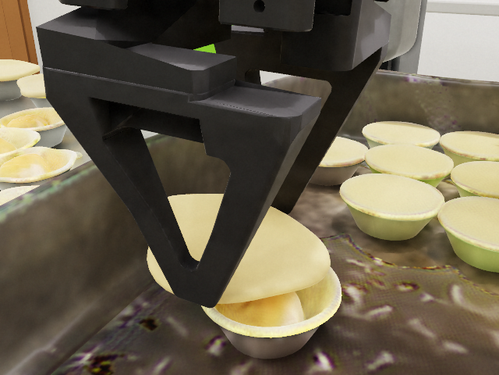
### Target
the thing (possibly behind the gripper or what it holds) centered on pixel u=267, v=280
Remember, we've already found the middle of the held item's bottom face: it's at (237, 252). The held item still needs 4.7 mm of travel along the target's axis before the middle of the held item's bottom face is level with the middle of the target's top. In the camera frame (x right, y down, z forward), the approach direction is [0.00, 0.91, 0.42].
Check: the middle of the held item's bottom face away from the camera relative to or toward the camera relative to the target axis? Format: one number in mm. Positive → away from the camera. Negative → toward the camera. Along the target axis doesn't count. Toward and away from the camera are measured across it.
11

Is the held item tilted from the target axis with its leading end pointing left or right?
Left

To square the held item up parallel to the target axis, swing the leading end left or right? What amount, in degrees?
Right, 3 deg
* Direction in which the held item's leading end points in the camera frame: [-0.05, 0.90, 0.43]
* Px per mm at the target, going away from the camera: 1.6
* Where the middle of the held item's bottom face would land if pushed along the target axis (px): (237, 262)
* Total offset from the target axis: 16 mm
